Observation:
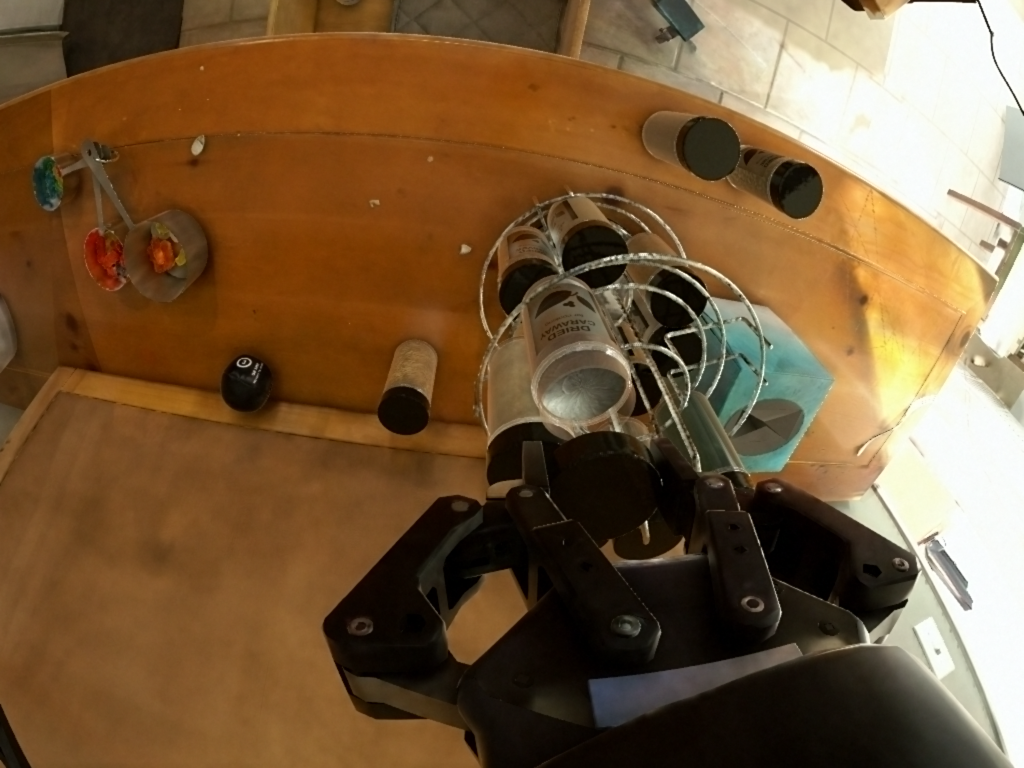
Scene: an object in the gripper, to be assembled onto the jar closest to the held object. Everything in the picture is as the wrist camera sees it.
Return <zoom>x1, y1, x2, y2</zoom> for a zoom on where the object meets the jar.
<zoom>470, 340, 720, 590</zoom>
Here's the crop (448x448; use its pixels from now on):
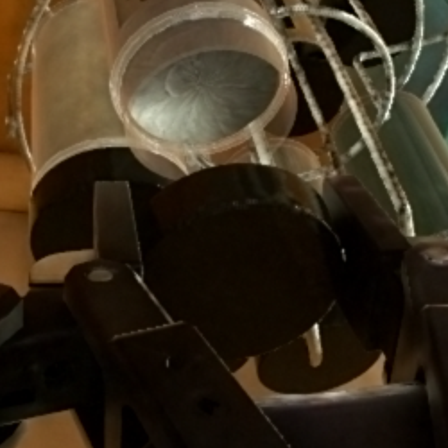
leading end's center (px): (229, 248)
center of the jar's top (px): (212, 119)
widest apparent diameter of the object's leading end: 210 px
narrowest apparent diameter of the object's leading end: 154 px
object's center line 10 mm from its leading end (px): (237, 281)
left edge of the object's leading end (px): (127, 274)
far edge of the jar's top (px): (227, 179)

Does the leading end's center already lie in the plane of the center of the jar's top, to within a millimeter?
no
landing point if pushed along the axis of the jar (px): (206, 156)
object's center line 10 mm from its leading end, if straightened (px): (238, 285)

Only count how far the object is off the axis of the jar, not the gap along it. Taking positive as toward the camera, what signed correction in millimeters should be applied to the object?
+10.7 mm

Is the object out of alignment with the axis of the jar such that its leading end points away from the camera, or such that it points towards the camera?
away

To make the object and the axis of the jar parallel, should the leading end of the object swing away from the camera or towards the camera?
towards
